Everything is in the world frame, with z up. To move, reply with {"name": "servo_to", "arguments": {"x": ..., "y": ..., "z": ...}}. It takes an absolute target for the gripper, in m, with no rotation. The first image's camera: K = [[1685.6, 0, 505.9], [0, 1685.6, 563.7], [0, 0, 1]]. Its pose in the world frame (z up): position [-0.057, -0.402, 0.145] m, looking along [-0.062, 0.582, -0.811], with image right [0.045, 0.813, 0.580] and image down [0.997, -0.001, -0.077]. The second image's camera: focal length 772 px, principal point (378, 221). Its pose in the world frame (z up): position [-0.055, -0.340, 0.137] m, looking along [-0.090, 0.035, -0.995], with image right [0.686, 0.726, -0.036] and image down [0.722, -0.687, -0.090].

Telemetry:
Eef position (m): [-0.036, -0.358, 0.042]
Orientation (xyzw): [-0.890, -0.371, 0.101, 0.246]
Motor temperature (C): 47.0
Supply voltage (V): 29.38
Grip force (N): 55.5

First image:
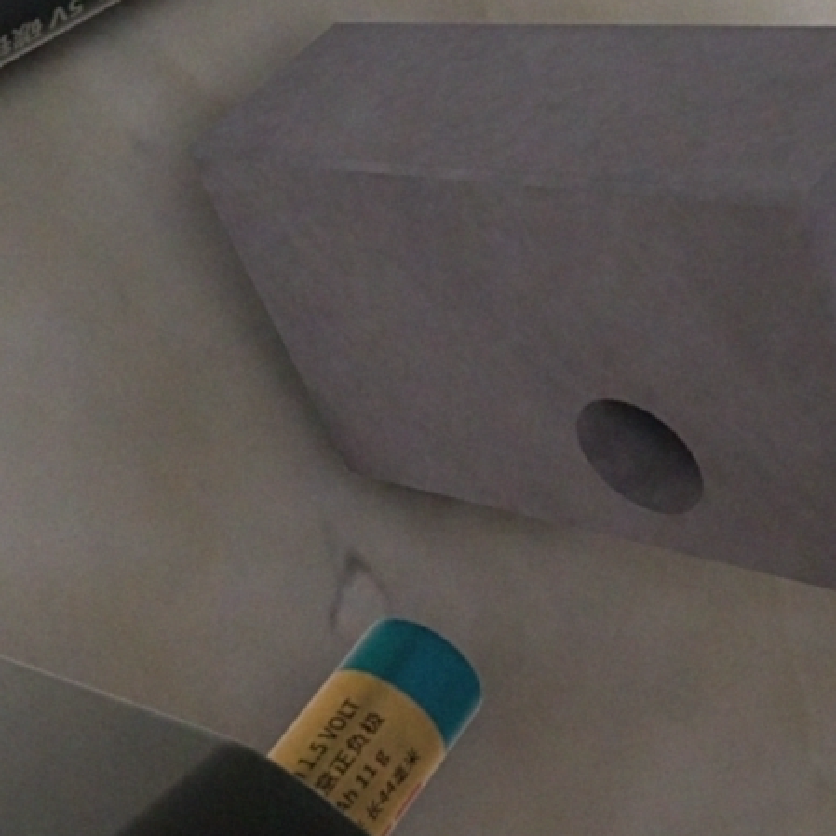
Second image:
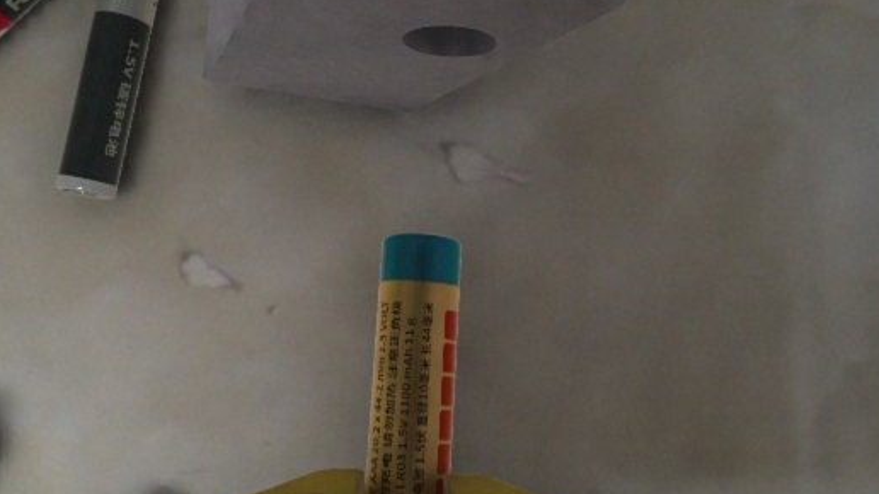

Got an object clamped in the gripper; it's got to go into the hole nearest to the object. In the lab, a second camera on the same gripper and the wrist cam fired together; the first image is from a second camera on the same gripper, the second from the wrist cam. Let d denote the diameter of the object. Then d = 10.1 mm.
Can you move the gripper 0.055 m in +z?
{"name": "servo_to", "arguments": {"x": -0.036, "y": -0.358, "z": 0.097}}

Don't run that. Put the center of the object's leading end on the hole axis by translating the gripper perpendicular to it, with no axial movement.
{"name": "servo_to", "arguments": {"x": -0.035, "y": -0.357, "z": 0.044}}
